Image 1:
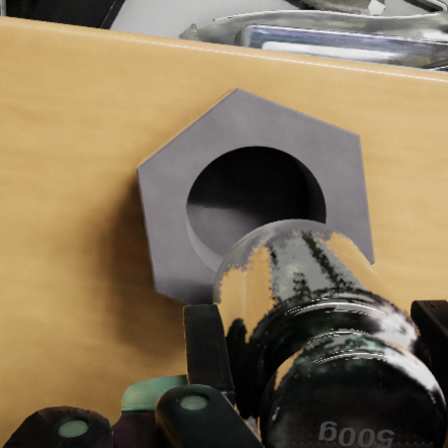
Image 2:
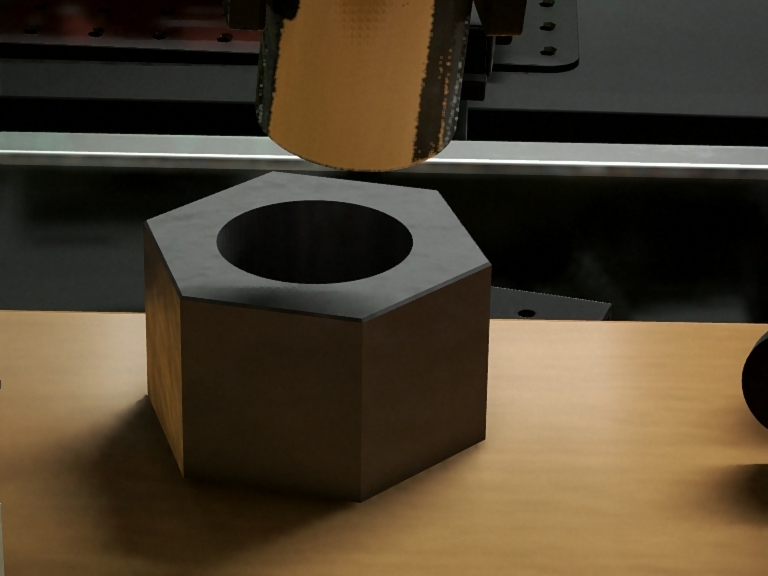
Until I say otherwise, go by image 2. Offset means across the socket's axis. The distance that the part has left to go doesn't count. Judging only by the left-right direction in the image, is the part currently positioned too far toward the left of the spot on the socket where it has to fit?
No
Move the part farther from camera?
Yes
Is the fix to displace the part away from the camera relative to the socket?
Yes
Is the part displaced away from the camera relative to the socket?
No
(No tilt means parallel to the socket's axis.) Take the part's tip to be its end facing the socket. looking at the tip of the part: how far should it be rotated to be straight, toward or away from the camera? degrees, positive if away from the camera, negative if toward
-9°
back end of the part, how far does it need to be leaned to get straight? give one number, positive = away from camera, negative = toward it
+9°
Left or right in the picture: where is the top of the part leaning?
Right
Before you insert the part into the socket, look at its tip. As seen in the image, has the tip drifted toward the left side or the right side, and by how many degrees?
The left side, 5 degrees
